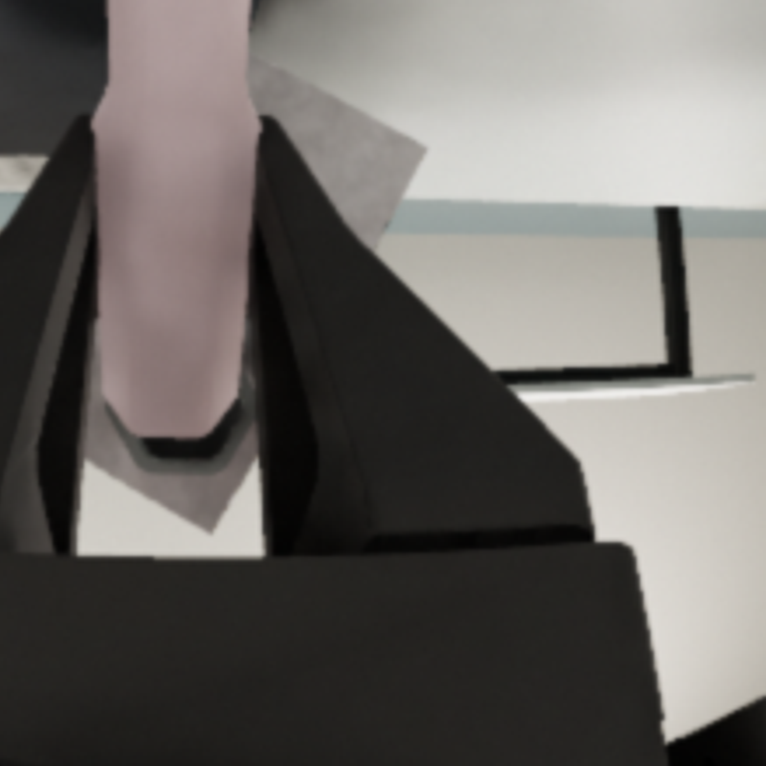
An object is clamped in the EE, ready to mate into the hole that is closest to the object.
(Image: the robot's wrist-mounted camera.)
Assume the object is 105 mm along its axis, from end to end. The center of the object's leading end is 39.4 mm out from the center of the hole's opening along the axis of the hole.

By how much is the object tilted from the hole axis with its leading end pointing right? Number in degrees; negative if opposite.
-3
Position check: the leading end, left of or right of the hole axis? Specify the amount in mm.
0 mm
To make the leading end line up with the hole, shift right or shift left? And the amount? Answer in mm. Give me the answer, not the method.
0 mm
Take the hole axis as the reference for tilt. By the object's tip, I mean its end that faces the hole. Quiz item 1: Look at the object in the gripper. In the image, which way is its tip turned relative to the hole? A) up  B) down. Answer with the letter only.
B
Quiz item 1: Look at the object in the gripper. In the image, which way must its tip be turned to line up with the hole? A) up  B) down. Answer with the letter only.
A
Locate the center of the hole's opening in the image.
[181, 404]
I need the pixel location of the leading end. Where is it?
[170, 396]
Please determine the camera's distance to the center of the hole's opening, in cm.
20.6 cm
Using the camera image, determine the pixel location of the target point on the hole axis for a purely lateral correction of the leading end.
[172, 396]
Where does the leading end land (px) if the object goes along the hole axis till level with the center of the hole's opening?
[180, 404]
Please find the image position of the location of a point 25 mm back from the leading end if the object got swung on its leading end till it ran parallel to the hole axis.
[160, 388]
